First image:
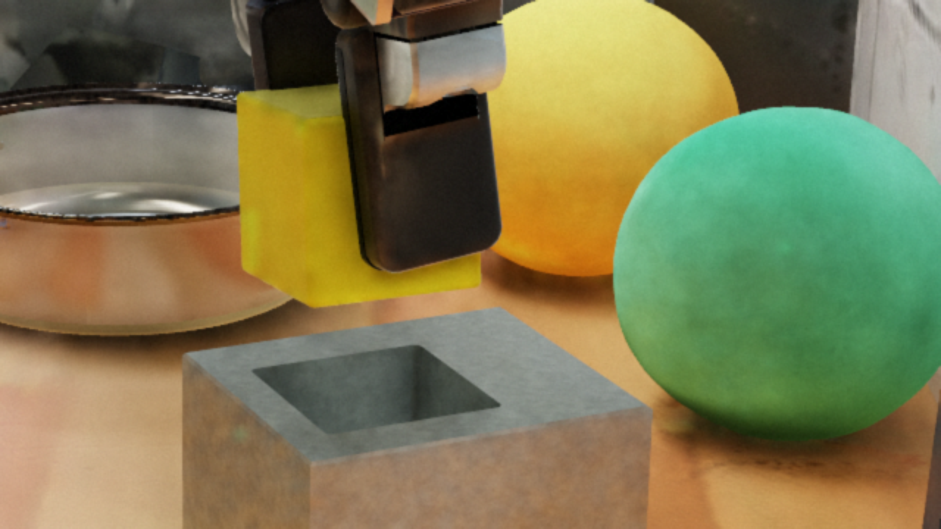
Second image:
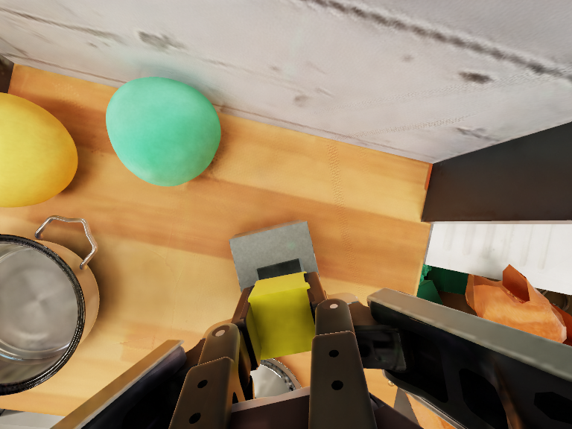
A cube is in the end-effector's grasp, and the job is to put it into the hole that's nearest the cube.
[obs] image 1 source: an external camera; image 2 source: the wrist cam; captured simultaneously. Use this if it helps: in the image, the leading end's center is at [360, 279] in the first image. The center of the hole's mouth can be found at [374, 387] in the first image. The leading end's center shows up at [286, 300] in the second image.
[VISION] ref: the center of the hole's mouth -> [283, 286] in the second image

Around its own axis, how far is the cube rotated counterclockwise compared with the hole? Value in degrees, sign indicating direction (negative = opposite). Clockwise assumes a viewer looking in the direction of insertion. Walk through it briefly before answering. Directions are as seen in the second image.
Across its leading end, its midline runs from [260, 305] to [311, 295]
Matched to the hole, that would run from [261, 306] to [311, 295]
So it's rolled about 2° clockwise
=> -2
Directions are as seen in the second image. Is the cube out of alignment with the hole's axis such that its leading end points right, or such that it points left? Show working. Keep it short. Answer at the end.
Leading end at [286, 300]
20 mm back along its center line: [285, 315]
If it were straight, that would be at [289, 314]
The difference has a component of 4.5 px left
At about 2.06 px/mm, that's 4.5 / 2.06 = 2.2 mm
Its tail end leans asin(2.2 / 20) = 6° that way, so its leading end points right
=> right
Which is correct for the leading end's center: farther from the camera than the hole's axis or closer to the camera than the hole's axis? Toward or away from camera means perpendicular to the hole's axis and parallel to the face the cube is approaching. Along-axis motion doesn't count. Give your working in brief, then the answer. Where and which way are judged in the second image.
The second image: leading end at [286, 300], hole at [283, 286]
The first image: leading end at [360, 279], hole at [374, 387]
Let g be the gap along the axis, d the offset away from the second image's camera, and s the offset to the right in the second image
s ≈ -0.7 mm
In the second image it looks 7.8 mm out along the axis: 0.29 g + 0.96 d + 0.01 s = 7.8
In the first image it looks 16.9 mm out along the axis: 0.93 g - 0.17 d - 0.32 s = 16.9
Solving: g = 18.4 mm, d = 2.6 mm
=> farther
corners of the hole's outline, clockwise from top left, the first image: [249, 369], [418, 343], [503, 406], [327, 435]
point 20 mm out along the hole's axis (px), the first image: [377, 269]
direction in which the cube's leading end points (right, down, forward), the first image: [0.01, 0.97, 0.22]
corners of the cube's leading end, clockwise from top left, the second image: [255, 280], [306, 270], [316, 320], [265, 330]
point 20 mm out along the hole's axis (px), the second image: [286, 296]
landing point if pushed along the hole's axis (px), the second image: [283, 290]
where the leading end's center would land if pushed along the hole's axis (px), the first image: [358, 388]
